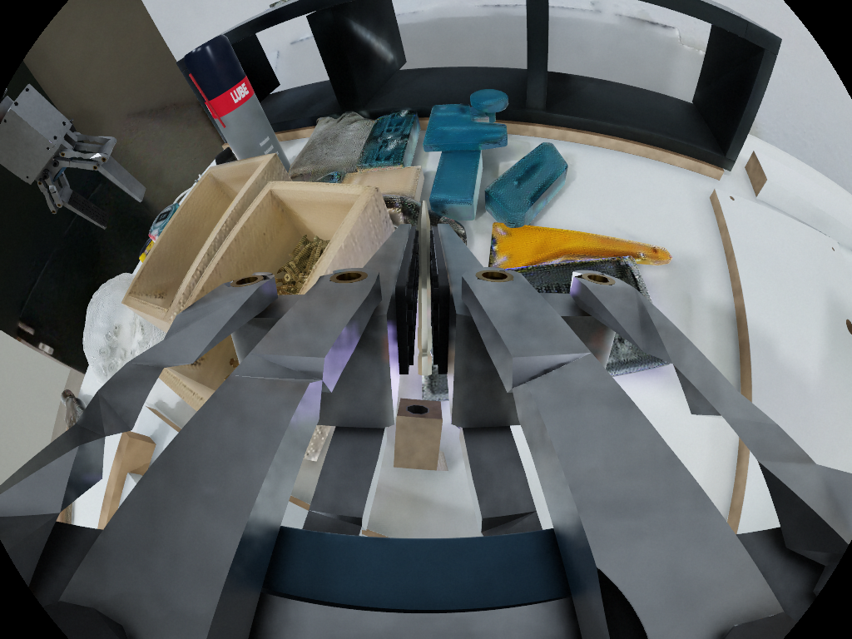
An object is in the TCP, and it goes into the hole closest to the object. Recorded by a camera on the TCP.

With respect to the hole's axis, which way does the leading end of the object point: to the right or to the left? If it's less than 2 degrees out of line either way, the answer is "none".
Right
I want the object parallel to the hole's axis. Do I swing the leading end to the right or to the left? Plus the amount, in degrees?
5 degrees left
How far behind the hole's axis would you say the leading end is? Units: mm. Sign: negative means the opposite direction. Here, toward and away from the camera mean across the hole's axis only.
-1.6
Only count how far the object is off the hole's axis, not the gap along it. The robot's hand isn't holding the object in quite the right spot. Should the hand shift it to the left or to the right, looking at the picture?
It should shift it to the left.
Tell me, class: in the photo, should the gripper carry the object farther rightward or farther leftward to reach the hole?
It should carry it farther leftward.
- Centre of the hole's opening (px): (417, 409)
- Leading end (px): (424, 373)
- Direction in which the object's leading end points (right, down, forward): [0.01, 0.99, 0.17]
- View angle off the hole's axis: 66 degrees
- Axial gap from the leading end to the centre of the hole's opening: 18.2 mm
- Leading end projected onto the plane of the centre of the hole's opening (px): (421, 411)
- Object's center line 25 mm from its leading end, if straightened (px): (430, 316)
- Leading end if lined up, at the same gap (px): (420, 371)
